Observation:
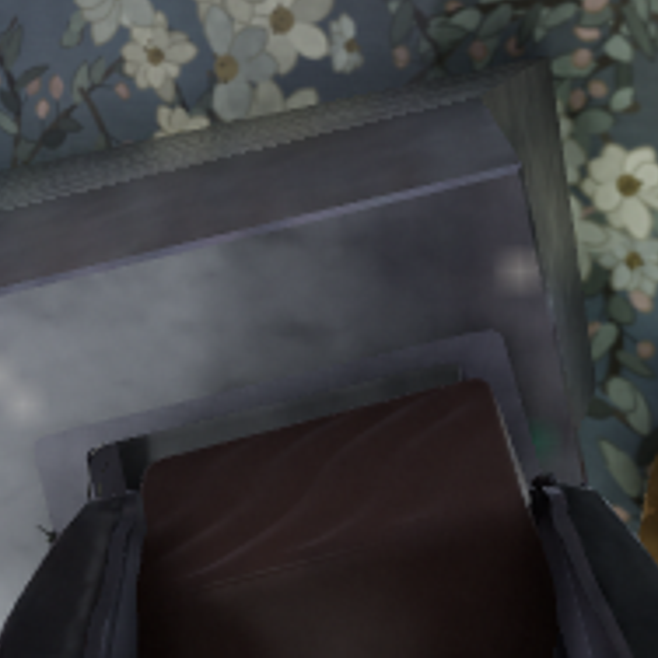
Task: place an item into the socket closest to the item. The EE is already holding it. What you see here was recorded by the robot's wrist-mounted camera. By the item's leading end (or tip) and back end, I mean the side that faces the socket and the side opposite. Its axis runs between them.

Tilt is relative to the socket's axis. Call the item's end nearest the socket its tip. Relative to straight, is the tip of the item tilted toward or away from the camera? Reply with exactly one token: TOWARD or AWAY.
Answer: AWAY
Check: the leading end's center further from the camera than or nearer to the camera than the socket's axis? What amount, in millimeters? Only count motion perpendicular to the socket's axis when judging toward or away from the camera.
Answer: 3.0 mm nearer
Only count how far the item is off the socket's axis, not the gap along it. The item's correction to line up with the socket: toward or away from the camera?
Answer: Away
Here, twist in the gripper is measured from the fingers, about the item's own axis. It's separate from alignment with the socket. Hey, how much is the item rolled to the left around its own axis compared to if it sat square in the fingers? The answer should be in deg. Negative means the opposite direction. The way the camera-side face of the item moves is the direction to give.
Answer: +14
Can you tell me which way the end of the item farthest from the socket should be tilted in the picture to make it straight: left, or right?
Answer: Right
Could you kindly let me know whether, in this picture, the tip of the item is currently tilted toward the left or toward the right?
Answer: The tip is tilted toward the right.
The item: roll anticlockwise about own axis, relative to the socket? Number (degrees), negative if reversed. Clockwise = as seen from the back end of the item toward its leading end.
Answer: +3
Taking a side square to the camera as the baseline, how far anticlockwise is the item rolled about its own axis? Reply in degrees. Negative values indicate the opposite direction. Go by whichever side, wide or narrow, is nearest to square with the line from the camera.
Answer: +14
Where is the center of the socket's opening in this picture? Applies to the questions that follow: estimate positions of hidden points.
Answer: (294, 493)
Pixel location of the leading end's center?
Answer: (336, 482)
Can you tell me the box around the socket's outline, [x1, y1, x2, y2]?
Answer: [74, 357, 509, 625]
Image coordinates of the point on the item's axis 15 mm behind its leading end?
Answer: (339, 591)
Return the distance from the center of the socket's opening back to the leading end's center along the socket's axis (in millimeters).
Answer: 3.1
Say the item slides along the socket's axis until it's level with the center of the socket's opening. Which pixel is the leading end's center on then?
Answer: (334, 461)
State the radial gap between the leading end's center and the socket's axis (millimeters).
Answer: 5.0
